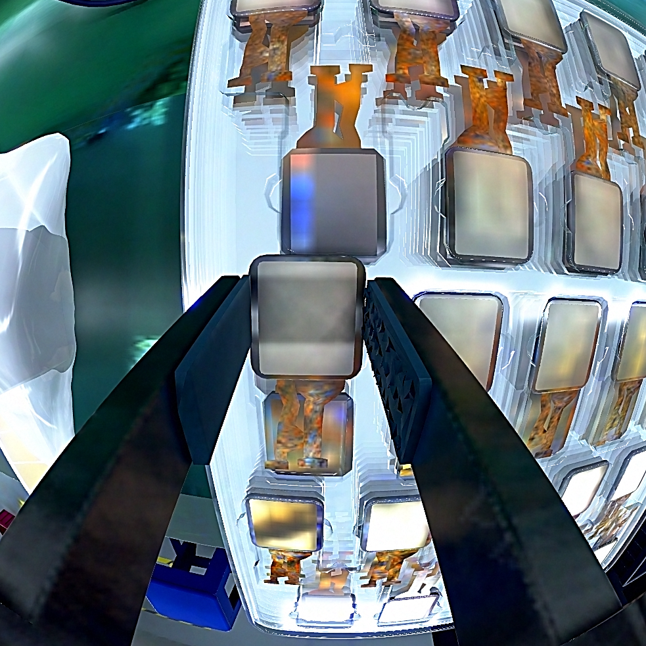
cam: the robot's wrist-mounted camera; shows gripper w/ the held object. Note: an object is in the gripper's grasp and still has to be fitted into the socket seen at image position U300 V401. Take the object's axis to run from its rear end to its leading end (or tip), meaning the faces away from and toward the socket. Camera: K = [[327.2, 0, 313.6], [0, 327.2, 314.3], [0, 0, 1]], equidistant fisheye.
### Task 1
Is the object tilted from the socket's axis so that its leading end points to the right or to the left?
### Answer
Left
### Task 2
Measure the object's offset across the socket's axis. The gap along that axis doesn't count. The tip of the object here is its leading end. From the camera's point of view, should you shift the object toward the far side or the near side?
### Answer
The far side
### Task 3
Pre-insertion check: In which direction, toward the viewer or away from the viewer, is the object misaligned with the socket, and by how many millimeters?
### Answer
Toward the viewer, 28.8 mm
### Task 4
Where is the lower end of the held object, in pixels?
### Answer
[306, 318]
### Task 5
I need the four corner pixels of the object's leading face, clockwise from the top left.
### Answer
[249, 254], [365, 255], [360, 377], [252, 376]
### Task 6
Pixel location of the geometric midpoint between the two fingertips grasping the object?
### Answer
[306, 307]
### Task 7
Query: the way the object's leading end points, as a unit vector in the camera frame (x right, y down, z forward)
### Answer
[-0.01, -0.18, 0.98]
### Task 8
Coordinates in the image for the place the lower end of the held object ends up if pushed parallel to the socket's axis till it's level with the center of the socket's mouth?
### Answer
[307, 316]
